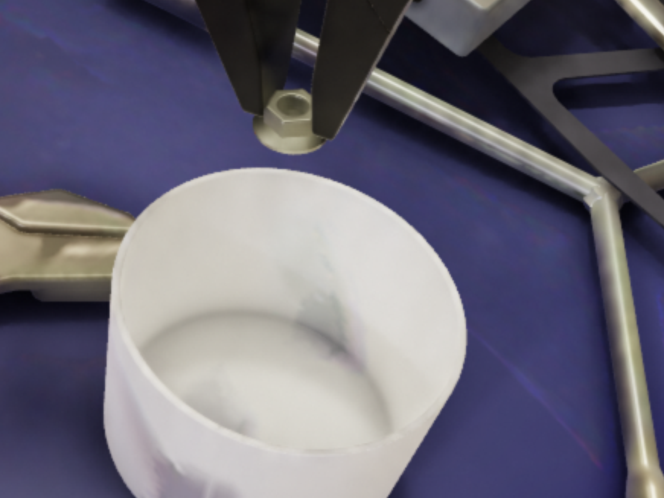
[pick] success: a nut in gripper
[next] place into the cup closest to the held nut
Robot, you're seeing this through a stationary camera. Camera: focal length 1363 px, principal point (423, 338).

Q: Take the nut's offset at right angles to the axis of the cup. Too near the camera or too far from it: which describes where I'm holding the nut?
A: Too far from it.
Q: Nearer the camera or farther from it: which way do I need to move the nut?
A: Nearer the camera.
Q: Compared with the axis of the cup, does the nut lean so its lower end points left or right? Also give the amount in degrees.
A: Right, 8 degrees
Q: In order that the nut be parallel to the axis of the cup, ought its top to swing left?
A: No
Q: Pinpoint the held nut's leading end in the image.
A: (291, 127)
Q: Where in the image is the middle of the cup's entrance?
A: (295, 300)
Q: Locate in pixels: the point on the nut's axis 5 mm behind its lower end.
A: (293, 106)
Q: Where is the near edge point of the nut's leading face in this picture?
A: (283, 153)
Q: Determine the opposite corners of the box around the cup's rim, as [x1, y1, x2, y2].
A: [122, 172, 459, 447]
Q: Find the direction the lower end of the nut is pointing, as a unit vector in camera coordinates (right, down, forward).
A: [-0.13, 0.63, 0.76]
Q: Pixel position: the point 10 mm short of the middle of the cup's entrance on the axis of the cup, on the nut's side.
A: (305, 267)
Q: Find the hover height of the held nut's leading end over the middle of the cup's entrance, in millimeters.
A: 26.0 mm
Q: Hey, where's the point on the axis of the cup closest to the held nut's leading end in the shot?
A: (324, 208)
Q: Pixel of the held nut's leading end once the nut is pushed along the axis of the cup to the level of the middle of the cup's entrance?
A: (265, 222)
